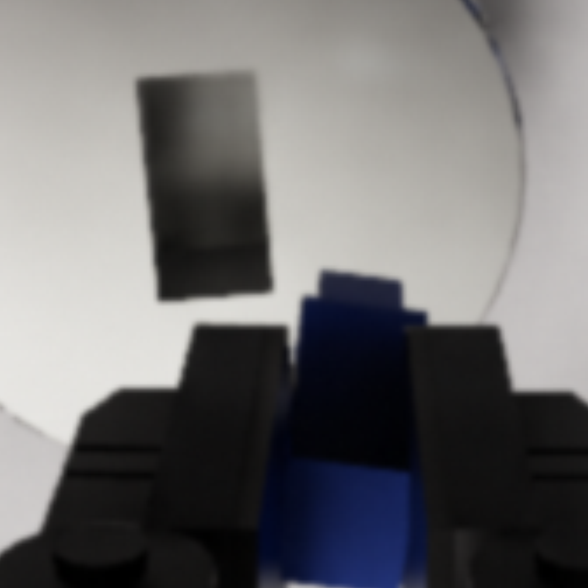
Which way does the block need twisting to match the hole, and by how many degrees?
Counterclockwise, 12°
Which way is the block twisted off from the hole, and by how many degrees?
Clockwise, 12°
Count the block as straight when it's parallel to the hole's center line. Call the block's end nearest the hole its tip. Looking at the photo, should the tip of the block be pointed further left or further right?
It should be pointed further left.
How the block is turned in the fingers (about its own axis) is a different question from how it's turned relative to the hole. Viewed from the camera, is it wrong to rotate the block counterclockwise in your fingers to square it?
No
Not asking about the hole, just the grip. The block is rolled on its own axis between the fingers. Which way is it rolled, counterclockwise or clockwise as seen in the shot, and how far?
Clockwise, 8°
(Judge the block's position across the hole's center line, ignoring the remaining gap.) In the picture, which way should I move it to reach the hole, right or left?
left
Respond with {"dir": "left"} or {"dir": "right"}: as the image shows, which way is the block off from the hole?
{"dir": "right"}
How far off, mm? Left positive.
-10 mm
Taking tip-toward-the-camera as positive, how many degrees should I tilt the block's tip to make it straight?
2 degrees
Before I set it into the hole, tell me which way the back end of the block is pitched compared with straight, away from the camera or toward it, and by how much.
Toward the camera by 2°
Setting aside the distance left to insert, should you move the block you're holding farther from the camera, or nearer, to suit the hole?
Nearer
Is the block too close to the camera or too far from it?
Too far
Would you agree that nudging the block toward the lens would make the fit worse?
No
